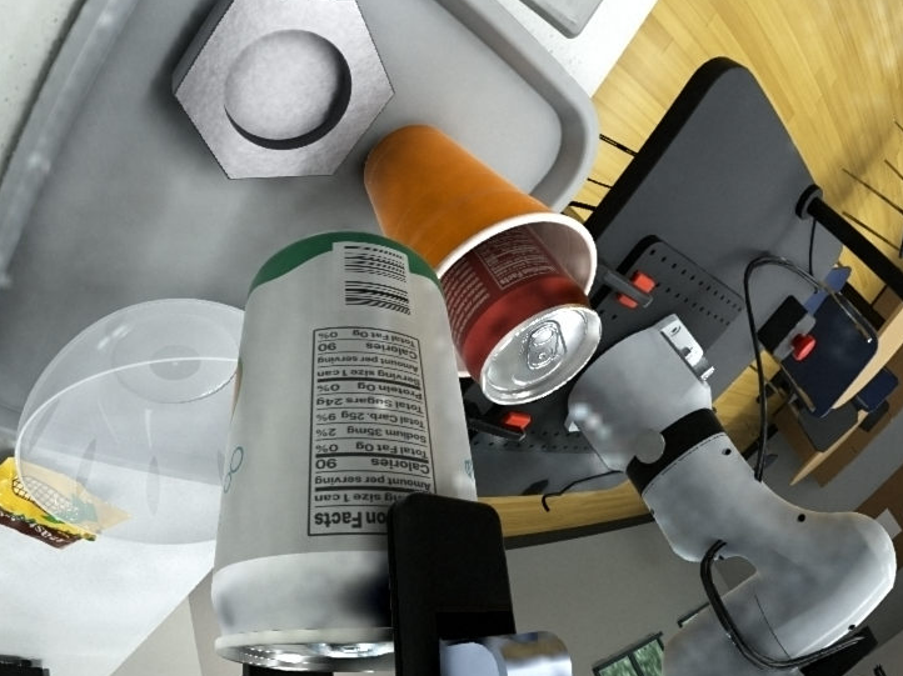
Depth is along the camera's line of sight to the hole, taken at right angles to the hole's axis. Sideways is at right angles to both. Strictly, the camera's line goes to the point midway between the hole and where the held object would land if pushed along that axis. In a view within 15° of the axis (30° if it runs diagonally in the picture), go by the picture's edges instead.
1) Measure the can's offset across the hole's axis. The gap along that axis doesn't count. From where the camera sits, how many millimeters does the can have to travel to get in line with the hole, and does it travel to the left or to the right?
11.4 mm, to the right
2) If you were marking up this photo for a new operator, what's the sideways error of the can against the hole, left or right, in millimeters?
Left, 11.4 mm
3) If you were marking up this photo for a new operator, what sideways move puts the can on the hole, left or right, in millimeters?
Right, 11.4 mm
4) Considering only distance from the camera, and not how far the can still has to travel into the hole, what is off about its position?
It is too far from the camera
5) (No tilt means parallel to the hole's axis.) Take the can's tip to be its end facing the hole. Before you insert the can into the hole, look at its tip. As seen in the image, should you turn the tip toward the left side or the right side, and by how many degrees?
The left side, 15.4 degrees
